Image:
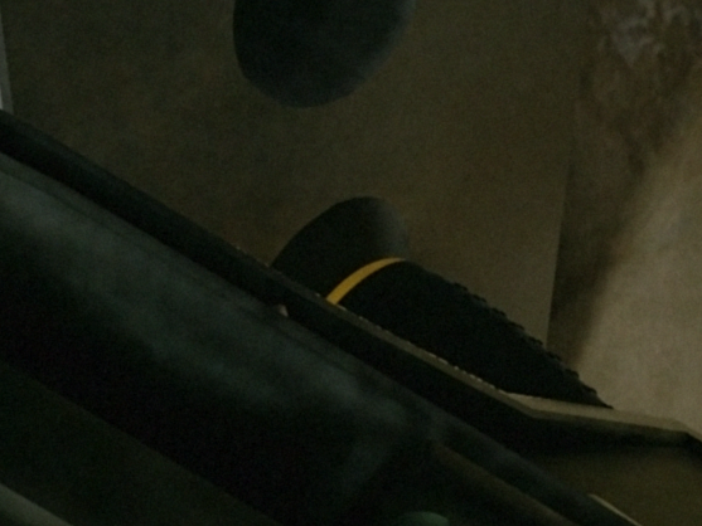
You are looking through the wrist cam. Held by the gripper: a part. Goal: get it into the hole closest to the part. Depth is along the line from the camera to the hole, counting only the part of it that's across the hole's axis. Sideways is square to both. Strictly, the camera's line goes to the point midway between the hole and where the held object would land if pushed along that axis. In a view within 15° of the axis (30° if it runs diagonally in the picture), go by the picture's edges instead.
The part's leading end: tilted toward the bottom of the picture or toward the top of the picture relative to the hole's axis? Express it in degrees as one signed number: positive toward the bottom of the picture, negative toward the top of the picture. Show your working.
Leading end at (344, 303)
10 mm back along its center line: (392, 350)
If it were straight, that would be at (393, 340)
The difference has a component of 8.5 px toward the bottom of the picture
At about 7.36 px/mm, that's 8.5 / 7.36 = 1.2 mm
Its rear end leans asin(1.2 / 10) = 7° that way, so its leading end points toward the top of the picture
=> -7
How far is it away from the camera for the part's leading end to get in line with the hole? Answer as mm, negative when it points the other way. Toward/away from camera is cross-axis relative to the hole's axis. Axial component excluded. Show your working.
Leading end at (344, 303), hole at (332, 297)
Gap along the axis ≈ 2.1 mm
Pushed straight in, it lands at (334, 296)
Its miss has a component of 1.0 px further from the camera
Scale that way ≈ 4.13 px/mm
Offset = 1.0 / 4.13 = 0.2 mm
=> -0.2
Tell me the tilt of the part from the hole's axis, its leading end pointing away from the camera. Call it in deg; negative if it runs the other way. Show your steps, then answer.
Leading end at (344, 303)
10 mm back along its center line: (392, 350)
If it were straight, that would be at (393, 340)
The difference has a component of 7.0 px further from the camera
At about 3.98 px/mm, that's 7.0 / 3.98 = 1.8 mm
Its rear end leans asin(1.8 / 10) = 10° that way, so its leading end points nearer to the camera
=> -10
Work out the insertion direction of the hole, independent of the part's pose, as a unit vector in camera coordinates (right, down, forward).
[-0.64, -0.45, 0.63]
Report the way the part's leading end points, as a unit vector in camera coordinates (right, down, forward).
[-0.64, -0.60, 0.48]
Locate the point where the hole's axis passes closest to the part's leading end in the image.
(342, 304)
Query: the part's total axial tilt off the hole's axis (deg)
12
